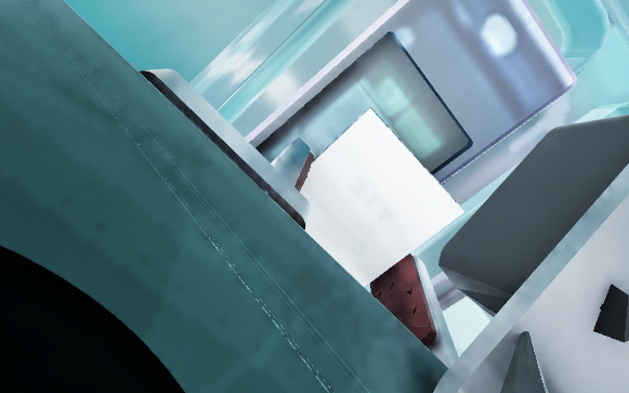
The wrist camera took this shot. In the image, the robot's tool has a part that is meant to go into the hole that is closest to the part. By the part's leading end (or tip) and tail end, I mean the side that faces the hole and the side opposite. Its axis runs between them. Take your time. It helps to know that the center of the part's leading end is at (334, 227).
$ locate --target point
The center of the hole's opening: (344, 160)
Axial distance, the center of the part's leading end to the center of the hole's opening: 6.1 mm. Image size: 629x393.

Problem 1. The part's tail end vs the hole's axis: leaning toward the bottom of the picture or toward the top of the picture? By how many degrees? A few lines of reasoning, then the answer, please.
Leading end at (334, 227)
10 mm back along its center line: (332, 240)
If it were straight, that would be at (334, 238)
The difference has a component of 2.8 px toward the bottom of the picture
At about 3.13 px/mm, that's 2.8 / 3.13 = 0.9 mm
Its tail end leans asin(0.9 / 10) = 5° that way, so its leading end points toward the top of the picture
So: 5 degrees down

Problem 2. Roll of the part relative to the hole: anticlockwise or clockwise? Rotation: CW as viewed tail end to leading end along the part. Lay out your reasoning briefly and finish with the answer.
Across its leading end, its midline runs from (289, 182) to (377, 270)
Matched to the hole, that would run from (292, 179) to (373, 272)
So it's rolled about 4° anticlockwise
So: Anticlockwise

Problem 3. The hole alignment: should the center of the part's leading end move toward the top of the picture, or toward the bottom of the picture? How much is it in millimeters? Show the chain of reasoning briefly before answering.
Leading end at (334, 227), hole at (344, 160)
Gap along the axis ≈ 6.1 mm
Pushed straight in, it lands at (334, 222)
Its miss has a component of 61.9 px toward the bottom of the picture
Scale that way ≈ 2.95 px/mm
Offset = 61.9 / 2.95 = 21.0 mm
So: 21.0 mm up
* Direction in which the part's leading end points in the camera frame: [0.12, -0.37, 0.92]
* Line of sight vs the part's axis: 24 degrees
